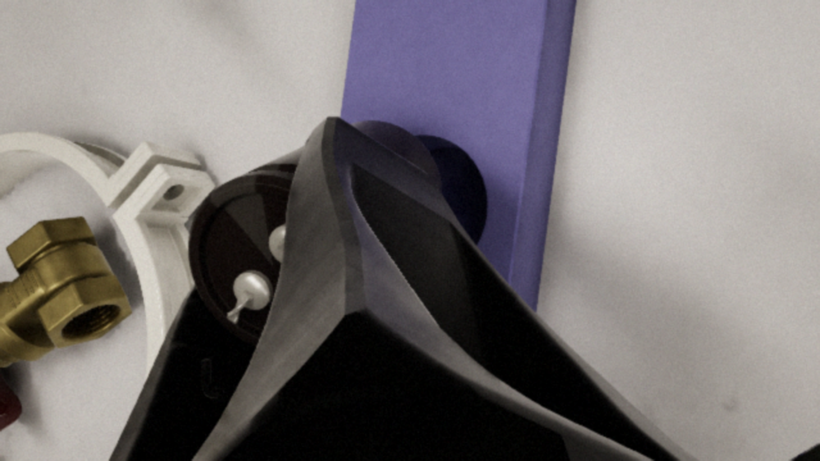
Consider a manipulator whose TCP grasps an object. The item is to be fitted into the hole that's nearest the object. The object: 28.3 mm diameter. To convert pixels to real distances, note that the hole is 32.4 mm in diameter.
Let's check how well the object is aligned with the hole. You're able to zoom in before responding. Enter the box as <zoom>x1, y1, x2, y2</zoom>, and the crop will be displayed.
<zoom>160, 0, 580, 420</zoom>
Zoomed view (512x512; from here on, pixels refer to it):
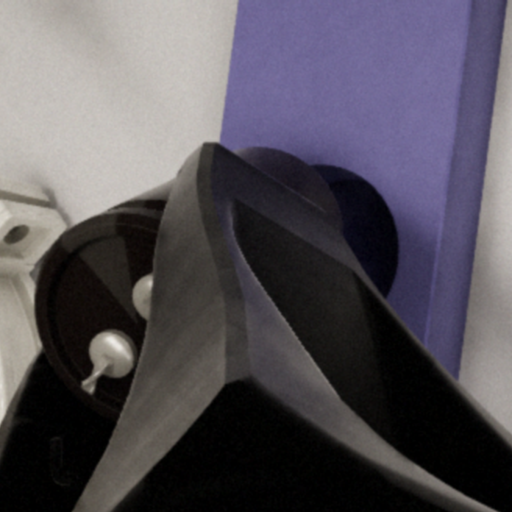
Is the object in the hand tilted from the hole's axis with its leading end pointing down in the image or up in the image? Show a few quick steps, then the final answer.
Leading end at (265, 227)
50 mm back along its center line: (129, 330)
If it were straight, that would be at (75, 176)
The difference has a component of 136.2 px down in the image
At about 8.27 px/mm, that's 136.2 / 8.27 = 16.5 mm
Its tail end leans asin(16.5 / 50) = 19° that way, so its leading end points up in the image
So: Up
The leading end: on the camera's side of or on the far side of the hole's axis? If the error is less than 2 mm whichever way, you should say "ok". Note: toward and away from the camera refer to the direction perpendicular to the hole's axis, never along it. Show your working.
Leading end at (265, 227), hole at (313, 253)
Gap along the axis ≈ 10.1 mm
Pushed straight in, it lands at (291, 234)
Its miss has a component of 26.2 px away from the camera
Scale that way ≈ 4.97 px/mm
Offset = 26.2 / 4.97 = 5.3 mm
So: Far side
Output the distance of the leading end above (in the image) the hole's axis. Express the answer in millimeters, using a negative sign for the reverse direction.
2.4
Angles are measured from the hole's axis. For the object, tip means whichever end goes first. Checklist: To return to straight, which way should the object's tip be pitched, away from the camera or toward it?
The tip should be pitched 12° toward the camera.
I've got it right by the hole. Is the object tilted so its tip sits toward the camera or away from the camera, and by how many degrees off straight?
Tip away from the camera, 12°
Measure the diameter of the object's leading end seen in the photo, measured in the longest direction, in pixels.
165
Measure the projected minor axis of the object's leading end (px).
149
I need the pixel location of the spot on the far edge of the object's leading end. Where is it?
(189, 214)
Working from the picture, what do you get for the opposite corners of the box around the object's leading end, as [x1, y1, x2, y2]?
[189, 145, 345, 304]
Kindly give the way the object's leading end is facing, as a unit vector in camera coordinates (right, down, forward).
[0.29, -0.30, 0.91]
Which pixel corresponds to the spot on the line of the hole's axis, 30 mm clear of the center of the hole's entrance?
(230, 234)
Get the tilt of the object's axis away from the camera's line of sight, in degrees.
24
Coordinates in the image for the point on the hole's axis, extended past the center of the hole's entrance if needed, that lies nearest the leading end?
(288, 247)
